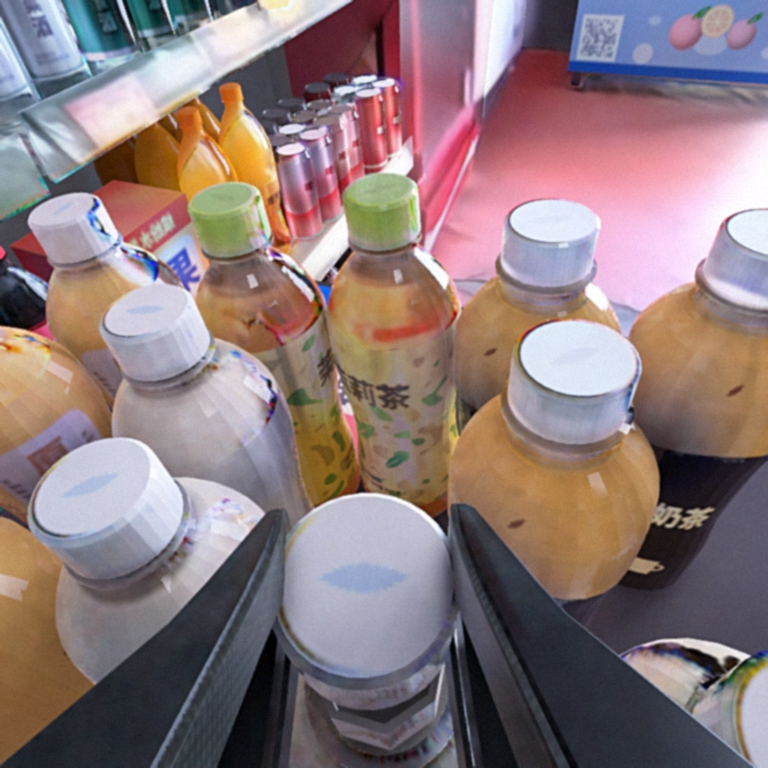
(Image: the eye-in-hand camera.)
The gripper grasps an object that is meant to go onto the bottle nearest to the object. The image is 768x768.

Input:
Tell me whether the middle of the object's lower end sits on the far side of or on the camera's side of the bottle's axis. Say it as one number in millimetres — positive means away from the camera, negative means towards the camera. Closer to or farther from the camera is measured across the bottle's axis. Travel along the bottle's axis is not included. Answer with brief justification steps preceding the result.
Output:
Leading end at x=370, y=612, bottle at x=378, y=652
Gap along the axis ≈ 5.9 mm
Pushed straight on, it lands at x=372, y=624
Its miss has a component of 28.3 px away from the camera
Scale that way ≈ 5.56 px/mm
Offset = 28.3 / 5.56 = 5.1 mm
Answer: 5.1
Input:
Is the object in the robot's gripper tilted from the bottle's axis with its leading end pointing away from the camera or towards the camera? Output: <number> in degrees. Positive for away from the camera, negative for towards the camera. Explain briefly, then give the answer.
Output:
If it were straight, the object would be seen about 21° from end-on
It's seen about 16° from end-on
Its rear end leans 21 - 16 = 5° towards the camera, so its leading end points away from the camera
Answer: 5
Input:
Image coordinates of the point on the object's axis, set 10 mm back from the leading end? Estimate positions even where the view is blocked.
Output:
x=366, y=594
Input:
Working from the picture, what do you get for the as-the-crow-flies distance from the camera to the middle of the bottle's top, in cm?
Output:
11.1 cm
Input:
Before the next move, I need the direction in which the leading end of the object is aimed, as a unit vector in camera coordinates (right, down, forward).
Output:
[0.04, 0.63, 0.78]
